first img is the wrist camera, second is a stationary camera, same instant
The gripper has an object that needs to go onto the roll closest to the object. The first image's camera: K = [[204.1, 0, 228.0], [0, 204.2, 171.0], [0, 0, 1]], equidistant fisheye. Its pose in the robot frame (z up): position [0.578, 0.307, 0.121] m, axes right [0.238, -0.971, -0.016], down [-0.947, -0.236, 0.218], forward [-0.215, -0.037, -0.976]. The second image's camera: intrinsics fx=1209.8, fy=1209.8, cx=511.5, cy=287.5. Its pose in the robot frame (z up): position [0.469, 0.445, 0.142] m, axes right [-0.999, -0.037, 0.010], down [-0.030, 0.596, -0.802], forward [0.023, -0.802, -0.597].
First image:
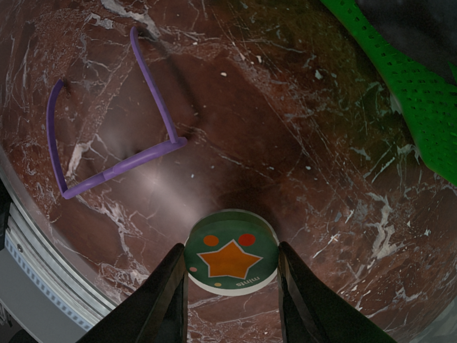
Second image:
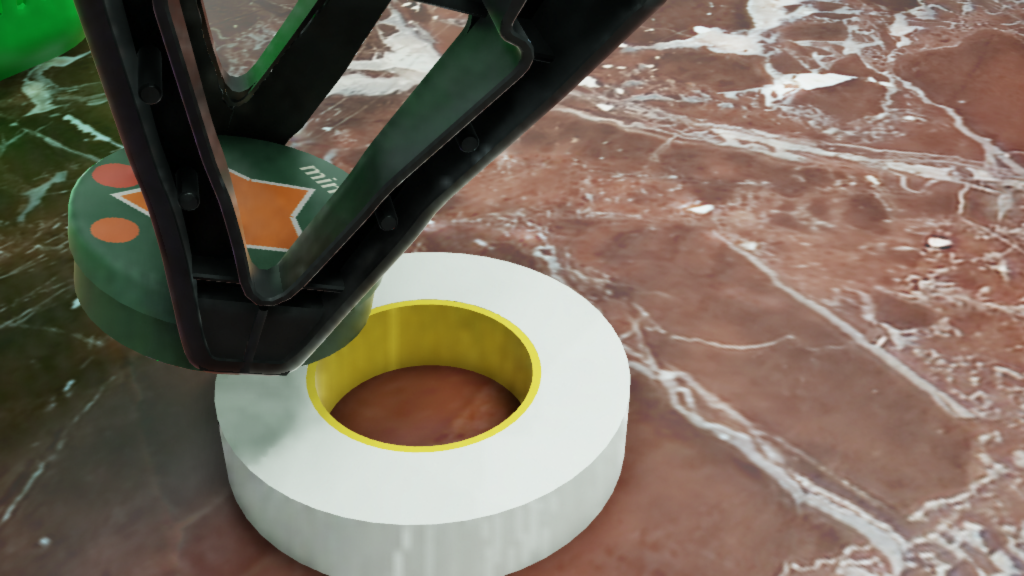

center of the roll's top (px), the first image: (232, 262)
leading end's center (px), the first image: (231, 244)
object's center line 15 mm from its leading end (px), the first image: (231, 265)
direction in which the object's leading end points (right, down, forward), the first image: [0.00, -0.42, 0.91]
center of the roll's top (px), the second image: (424, 369)
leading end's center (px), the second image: (227, 287)
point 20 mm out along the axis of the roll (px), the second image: (420, 277)
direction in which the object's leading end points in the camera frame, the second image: [-0.22, 0.82, 0.53]
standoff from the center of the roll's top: 22.8 mm
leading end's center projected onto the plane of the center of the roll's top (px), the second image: (244, 395)
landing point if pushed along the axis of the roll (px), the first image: (231, 224)

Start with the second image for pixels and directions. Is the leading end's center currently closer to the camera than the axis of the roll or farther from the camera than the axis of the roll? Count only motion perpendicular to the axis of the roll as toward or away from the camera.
closer

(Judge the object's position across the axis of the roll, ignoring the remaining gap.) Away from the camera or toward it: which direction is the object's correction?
Away from the camera.

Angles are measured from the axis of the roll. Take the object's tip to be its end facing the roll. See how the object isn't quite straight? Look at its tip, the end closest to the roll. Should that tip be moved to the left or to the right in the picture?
Right

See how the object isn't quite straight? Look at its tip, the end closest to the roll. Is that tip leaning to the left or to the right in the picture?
Left

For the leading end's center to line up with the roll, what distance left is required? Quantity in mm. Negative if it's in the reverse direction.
-30.9

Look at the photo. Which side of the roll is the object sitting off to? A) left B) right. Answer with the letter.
A

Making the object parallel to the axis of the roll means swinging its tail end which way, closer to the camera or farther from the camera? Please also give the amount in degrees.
closer, 1°
